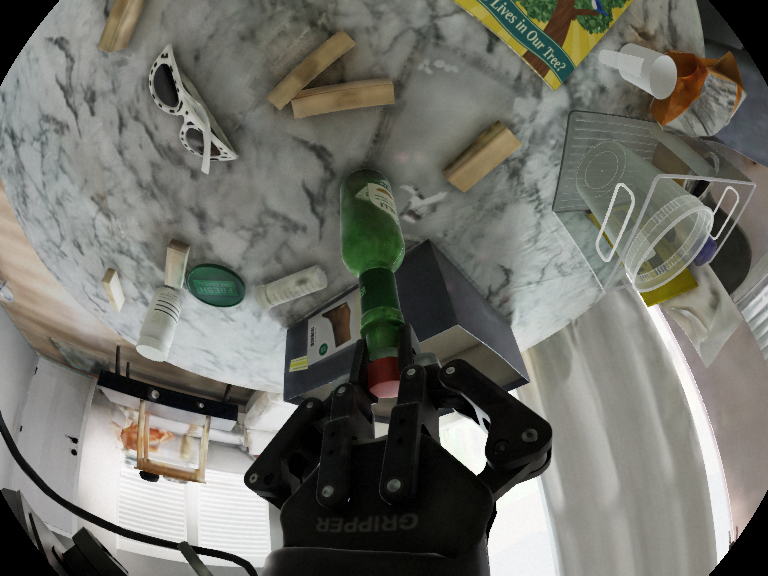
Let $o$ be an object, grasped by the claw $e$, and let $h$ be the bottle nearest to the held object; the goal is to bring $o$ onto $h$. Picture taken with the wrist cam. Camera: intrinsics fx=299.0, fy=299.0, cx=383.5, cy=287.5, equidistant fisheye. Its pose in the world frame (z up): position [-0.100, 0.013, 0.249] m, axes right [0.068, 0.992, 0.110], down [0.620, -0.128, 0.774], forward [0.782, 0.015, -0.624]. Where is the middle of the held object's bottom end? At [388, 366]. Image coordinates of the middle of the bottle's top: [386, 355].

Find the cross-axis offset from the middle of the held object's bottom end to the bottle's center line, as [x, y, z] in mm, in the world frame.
[-0.7, -0.3, 0.0]
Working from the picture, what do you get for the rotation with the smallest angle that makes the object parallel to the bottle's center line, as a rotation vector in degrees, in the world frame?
[-1, 5, 0]
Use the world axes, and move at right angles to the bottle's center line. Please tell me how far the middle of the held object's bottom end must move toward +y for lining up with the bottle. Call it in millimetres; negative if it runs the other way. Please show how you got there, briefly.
Move to the right ≈ -0.3 mm, along [0.00, 1.00, 0.00]
Move further from the camera ≈ -0.7 mm, along [1.00, 0.00, 0.00]
y: -0.3 × 1.0 + -0.7 × 0.0 = -0.3 mm
Answer: -0.3
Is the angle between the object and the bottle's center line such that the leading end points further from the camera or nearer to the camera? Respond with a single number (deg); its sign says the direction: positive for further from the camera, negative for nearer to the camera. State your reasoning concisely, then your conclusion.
If it were straight, the object would be seen about 66° from end-on
It's seen about 62° from end-on
Its back end leans 66 - 62 = 4° nearer to the camera, so its leading end points further from the camera
Answer: +4
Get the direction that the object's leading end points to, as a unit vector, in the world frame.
[0.08, 0.02, -1.00]
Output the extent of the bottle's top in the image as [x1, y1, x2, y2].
[368, 346, 404, 362]
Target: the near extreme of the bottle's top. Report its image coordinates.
[385, 347]
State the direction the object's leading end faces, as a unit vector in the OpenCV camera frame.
[-0.09, -0.72, 0.69]
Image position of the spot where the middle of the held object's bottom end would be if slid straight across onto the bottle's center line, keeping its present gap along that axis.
[387, 366]
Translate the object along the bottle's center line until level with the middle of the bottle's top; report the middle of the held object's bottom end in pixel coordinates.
[387, 355]
